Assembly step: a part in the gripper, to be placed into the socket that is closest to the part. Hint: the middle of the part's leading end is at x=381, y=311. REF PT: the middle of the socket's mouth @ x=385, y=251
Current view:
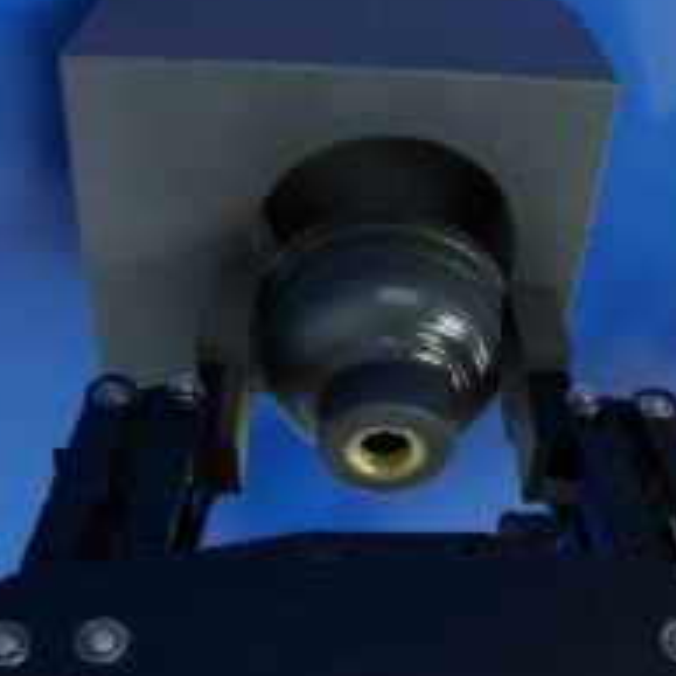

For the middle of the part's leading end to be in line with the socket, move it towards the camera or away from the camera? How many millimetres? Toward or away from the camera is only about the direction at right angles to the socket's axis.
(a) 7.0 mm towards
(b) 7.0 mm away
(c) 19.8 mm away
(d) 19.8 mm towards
a
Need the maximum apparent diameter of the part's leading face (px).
249 px
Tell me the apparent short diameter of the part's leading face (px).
191 px
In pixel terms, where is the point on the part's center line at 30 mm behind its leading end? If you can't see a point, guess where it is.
x=385, y=447
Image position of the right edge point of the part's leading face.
x=506, y=306
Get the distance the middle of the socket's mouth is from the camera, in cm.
15.1 cm
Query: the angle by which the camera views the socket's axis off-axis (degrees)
36.0 degrees
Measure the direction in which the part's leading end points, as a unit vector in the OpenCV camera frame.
[-0.02, -0.51, 0.86]
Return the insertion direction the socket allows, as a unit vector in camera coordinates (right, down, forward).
[-0.03, -0.51, 0.86]
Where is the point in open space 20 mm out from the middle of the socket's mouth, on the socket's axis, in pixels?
x=389, y=330
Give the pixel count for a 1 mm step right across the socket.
6.0
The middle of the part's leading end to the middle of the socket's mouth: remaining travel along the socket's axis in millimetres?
7.2 mm
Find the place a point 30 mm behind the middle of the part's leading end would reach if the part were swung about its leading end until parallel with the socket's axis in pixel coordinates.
x=387, y=447
